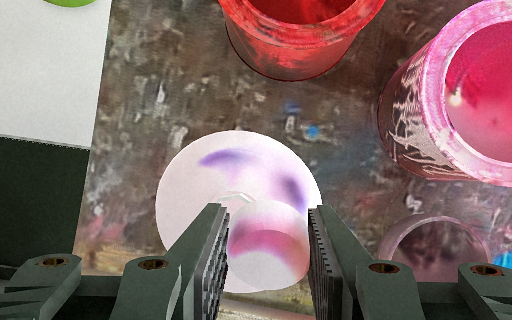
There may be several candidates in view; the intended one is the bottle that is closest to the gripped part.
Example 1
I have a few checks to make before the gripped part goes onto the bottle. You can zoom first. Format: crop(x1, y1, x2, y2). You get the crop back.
crop(160, 100, 380, 320)
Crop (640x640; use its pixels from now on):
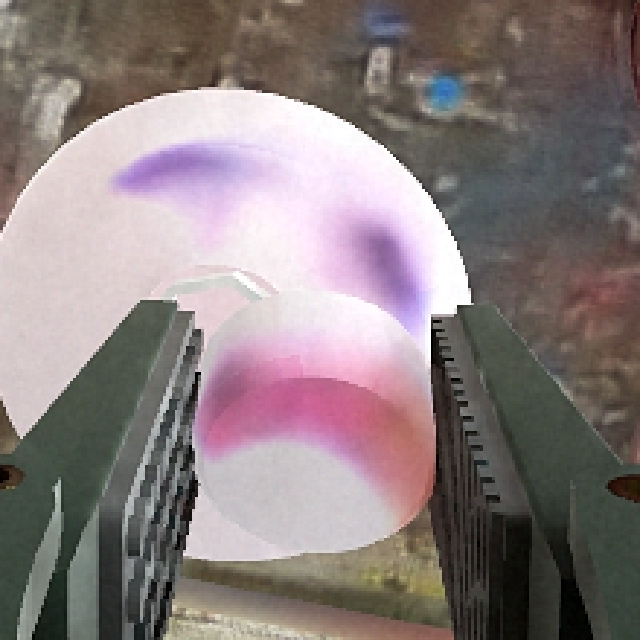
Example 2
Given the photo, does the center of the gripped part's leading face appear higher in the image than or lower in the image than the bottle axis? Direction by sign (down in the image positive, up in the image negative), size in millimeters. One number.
0.6
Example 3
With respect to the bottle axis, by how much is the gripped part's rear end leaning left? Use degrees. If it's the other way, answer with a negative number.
0
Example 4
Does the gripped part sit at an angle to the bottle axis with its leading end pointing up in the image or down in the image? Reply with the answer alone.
Up
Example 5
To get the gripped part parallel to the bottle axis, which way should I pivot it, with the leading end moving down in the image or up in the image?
Down
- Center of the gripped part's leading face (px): (315,386)
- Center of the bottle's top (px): (213,357)
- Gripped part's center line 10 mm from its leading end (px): (314,436)
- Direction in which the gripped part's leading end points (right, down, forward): [0.03, -0.44, 0.90]
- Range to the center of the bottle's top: 21.4 cm
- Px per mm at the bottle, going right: 7.4
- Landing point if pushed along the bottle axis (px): (314,361)
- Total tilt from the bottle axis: 27°
